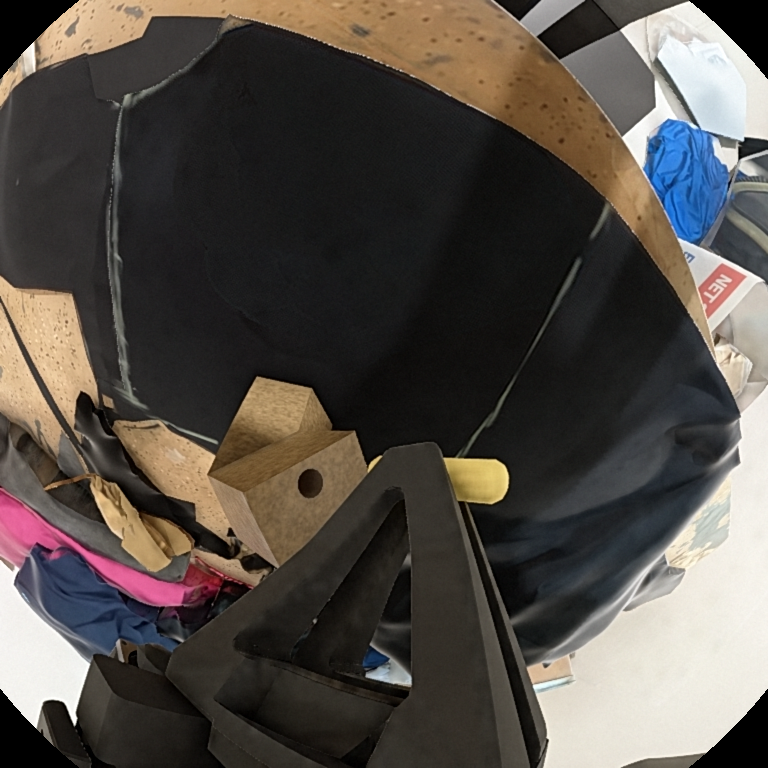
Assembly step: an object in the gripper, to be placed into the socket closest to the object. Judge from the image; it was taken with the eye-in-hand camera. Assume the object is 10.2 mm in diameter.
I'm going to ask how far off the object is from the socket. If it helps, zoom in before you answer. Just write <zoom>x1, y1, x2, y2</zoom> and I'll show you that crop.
<zoom>270, 310, 510, 550</zoom>
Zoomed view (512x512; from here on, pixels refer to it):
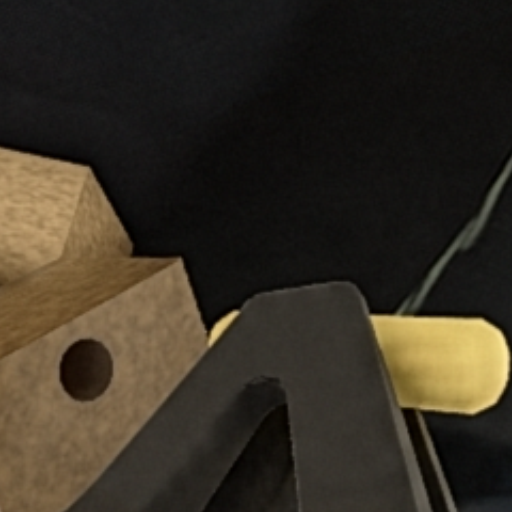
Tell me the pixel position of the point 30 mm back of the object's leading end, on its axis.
x=425, y=363
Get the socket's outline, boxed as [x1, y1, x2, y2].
[59, 338, 113, 401]
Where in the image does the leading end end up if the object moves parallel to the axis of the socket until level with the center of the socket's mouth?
x=91, y=327
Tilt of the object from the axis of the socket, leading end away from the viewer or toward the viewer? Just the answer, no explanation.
Toward
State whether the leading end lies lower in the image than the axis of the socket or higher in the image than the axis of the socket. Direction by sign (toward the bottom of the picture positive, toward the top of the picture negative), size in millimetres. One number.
-7.5
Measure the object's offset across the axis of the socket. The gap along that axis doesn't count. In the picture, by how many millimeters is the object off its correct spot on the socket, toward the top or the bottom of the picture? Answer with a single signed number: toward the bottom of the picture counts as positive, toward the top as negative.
-7.5 mm
